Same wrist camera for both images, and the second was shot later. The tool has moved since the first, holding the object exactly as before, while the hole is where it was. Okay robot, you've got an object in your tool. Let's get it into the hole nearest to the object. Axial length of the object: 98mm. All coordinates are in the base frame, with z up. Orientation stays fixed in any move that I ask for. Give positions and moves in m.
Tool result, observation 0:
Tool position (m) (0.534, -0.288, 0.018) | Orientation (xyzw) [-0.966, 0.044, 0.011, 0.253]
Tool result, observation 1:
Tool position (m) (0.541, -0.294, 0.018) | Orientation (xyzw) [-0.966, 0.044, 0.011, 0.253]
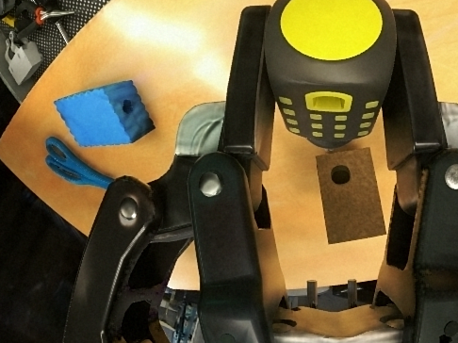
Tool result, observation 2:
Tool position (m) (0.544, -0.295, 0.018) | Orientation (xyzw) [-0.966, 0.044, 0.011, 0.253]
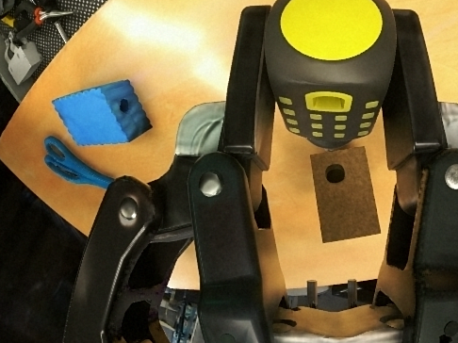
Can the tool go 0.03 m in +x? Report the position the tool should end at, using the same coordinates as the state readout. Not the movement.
(0.574, -0.295, 0.018)
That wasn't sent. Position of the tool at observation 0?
(0.534, -0.288, 0.018)
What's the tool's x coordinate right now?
0.544 m
